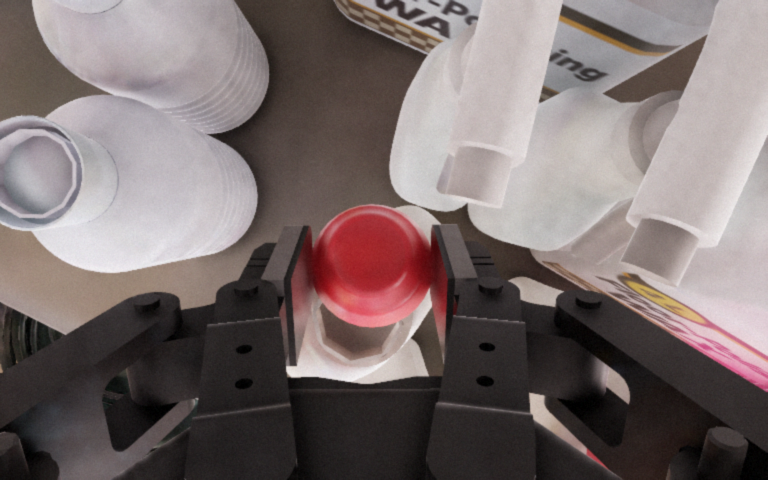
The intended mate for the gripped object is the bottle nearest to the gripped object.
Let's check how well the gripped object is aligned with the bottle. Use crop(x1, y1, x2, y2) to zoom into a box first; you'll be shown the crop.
crop(160, 110, 530, 480)
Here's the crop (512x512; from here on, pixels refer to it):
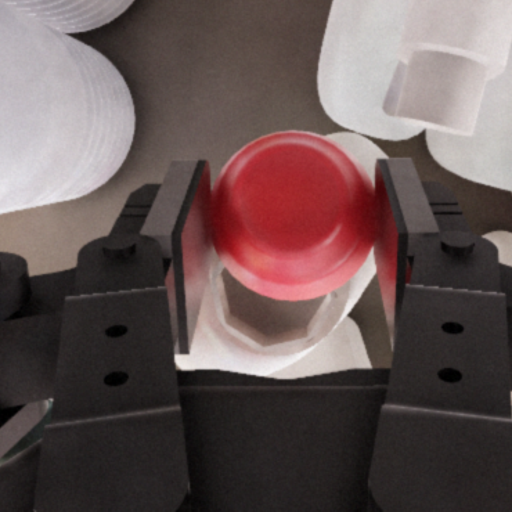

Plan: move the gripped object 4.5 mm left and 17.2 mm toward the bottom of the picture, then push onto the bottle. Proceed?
No. Tilt the gripped object's tail end 9.8° toward the bottom of the picture, pivoting on its leading end. Then make that move, and slide it straight on.

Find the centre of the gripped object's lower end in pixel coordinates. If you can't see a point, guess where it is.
(293, 214)

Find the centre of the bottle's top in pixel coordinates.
(273, 288)

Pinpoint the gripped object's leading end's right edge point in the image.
(378, 214)

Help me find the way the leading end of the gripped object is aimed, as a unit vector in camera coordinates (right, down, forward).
[0.00, 0.14, 0.99]

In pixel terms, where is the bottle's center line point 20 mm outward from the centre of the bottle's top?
(270, 306)

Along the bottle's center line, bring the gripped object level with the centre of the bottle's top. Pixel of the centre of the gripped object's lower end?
(293, 211)

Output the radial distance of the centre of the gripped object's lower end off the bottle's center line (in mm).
17.7
